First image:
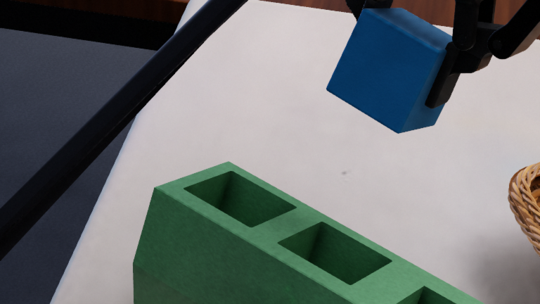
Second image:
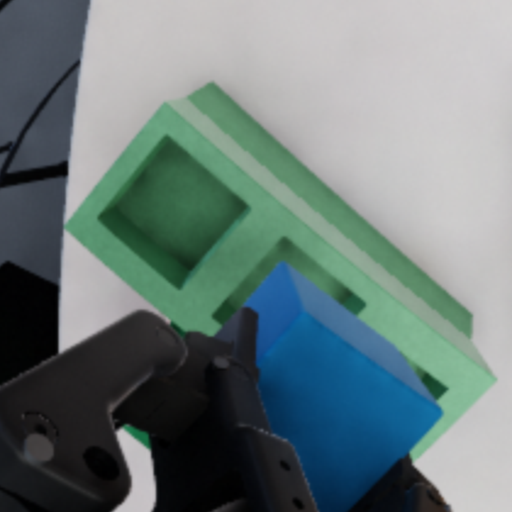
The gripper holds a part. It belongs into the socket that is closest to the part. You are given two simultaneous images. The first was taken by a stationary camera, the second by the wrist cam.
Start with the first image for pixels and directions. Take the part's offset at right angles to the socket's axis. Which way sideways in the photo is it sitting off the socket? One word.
left
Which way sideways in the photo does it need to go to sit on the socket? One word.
right
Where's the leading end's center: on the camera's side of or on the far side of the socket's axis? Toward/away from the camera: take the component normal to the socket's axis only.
Far side
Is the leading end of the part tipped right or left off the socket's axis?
Left
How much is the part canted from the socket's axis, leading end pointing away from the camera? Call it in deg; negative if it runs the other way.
-3.7
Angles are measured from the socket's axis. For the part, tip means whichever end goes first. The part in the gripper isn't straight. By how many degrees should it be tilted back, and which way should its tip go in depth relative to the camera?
3.7°, tip away from the camera
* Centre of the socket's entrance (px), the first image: [335, 252]
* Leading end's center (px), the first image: [380, 108]
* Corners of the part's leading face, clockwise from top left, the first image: [324, 89], [364, 84], [434, 126], [398, 134]
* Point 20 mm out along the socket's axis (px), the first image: [346, 221]
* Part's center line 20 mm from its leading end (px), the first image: [395, 76]
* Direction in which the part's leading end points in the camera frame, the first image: [-0.39, 0.86, 0.33]
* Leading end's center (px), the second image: [290, 362]
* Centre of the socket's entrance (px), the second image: [288, 311]
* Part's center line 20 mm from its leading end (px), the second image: [298, 389]
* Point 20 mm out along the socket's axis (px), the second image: [288, 327]
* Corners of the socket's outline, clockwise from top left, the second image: [283, 234], [368, 304], [294, 381], [210, 316]
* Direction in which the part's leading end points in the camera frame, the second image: [-0.19, -0.05, 0.98]
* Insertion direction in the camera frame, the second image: [-0.06, -0.07, 1.00]
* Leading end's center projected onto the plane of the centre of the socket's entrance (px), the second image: [292, 281]
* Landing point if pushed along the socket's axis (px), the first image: [334, 240]
